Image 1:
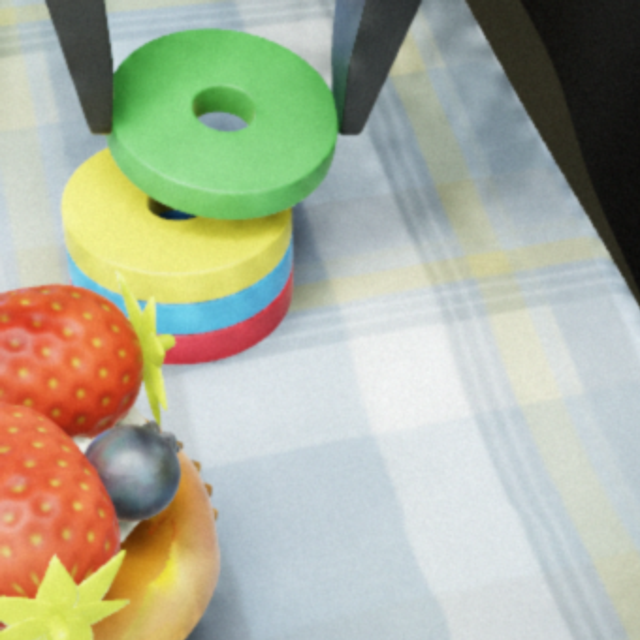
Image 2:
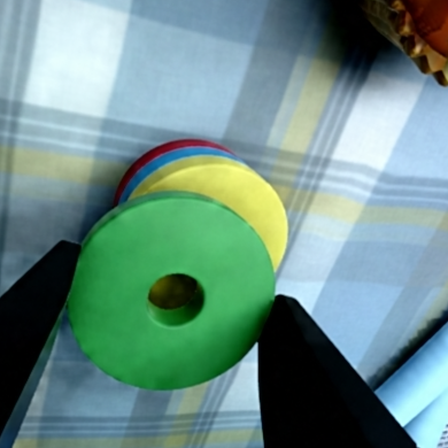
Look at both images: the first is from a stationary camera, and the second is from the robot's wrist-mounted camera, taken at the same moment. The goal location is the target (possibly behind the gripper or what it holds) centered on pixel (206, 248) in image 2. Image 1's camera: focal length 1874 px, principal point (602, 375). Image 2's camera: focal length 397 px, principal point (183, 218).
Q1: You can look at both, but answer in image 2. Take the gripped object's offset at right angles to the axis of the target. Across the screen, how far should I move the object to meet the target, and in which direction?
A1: 11.2 mm to the right
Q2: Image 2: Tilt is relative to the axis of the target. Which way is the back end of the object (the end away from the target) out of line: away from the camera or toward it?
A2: Toward it
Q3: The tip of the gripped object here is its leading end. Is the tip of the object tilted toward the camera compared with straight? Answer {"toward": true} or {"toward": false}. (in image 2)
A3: {"toward": false}
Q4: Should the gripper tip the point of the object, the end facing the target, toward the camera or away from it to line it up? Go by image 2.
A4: Toward the camera
